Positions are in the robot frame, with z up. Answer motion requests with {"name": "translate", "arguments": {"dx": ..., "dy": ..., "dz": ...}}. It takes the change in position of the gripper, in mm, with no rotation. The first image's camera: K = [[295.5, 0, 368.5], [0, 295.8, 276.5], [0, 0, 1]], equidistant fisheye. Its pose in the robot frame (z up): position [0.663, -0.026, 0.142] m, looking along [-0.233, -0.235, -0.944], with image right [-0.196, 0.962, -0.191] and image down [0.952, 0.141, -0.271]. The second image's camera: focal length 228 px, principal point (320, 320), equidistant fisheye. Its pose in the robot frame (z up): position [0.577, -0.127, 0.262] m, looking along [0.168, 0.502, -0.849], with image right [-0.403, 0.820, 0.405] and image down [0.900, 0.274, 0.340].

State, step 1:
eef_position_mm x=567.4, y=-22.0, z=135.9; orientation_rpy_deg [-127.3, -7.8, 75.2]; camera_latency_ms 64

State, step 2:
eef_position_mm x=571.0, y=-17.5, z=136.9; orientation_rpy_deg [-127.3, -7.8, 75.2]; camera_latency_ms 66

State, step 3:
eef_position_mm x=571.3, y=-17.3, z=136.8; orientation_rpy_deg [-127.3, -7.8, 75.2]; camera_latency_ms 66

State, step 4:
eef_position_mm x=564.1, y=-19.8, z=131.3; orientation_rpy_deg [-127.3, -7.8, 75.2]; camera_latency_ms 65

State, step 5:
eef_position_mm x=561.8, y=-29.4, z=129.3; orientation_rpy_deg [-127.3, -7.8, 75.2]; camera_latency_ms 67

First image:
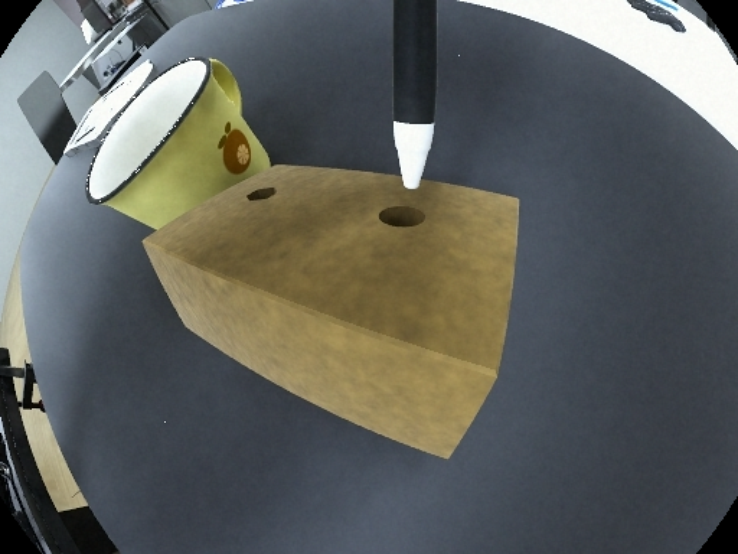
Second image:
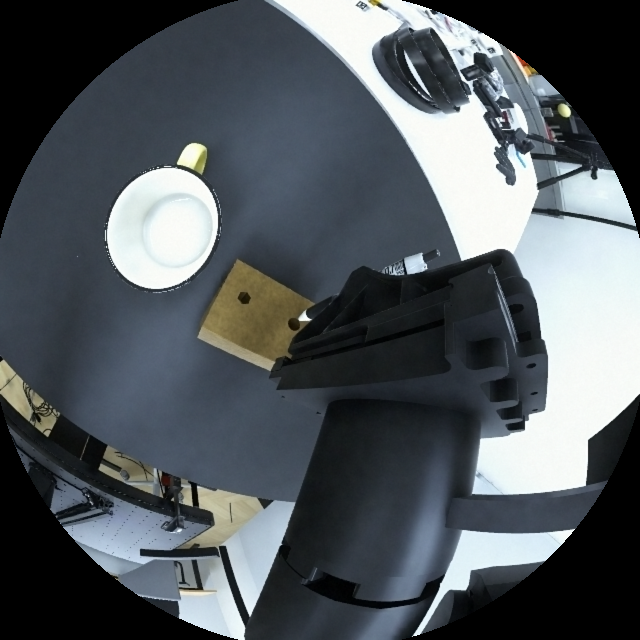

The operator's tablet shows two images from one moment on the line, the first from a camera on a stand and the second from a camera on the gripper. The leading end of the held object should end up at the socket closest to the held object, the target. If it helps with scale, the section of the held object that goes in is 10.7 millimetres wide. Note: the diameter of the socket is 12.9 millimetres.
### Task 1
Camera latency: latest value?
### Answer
67 ms
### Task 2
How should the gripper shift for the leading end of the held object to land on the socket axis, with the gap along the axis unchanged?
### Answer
{"name": "translate", "arguments": {"dx": 3.0, "dy": -1.8, "dz": 2.2}}
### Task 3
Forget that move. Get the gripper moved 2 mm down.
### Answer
{"name": "translate", "arguments": {"dx": 0.0, "dy": 0.0, "dz": -2.0}}
